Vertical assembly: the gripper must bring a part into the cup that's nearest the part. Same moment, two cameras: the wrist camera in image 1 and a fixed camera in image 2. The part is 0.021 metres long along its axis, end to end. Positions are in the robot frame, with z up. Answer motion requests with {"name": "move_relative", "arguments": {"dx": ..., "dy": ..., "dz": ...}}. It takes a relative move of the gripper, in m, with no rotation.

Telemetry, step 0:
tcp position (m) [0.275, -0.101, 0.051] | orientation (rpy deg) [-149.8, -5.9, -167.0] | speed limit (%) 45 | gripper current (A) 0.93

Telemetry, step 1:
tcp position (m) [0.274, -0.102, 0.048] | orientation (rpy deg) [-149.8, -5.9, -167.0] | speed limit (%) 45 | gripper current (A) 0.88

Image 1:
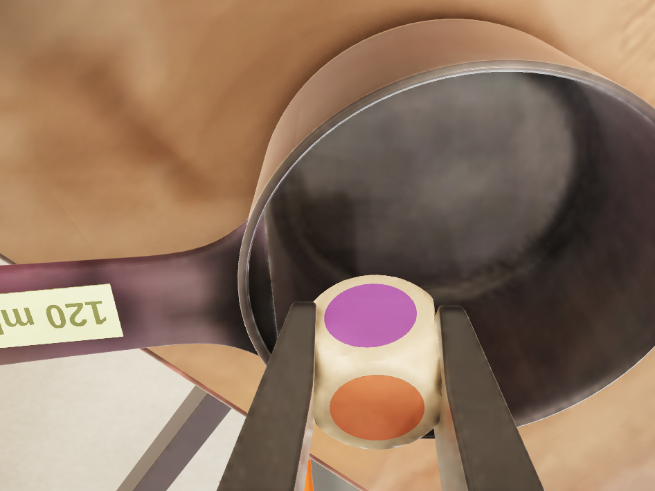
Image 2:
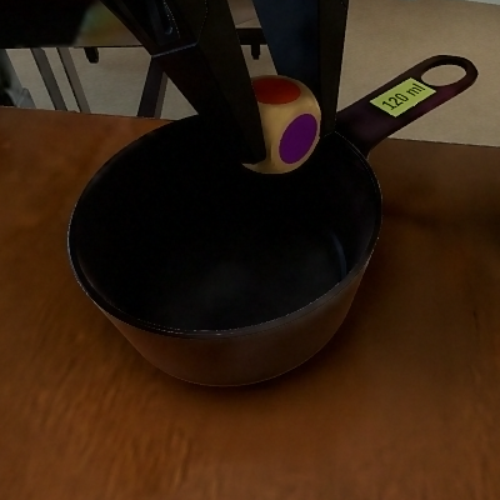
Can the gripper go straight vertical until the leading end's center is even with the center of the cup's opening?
{"name": "move_relative", "arguments": {"dx": 0.000, "dy": 0.000, "dz": -0.002}}

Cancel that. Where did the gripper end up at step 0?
[0.275, -0.101, 0.051]

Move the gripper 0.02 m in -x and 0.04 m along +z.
{"name": "move_relative", "arguments": {"dx": -0.020, "dy": 0.000, "dz": 0.040}}
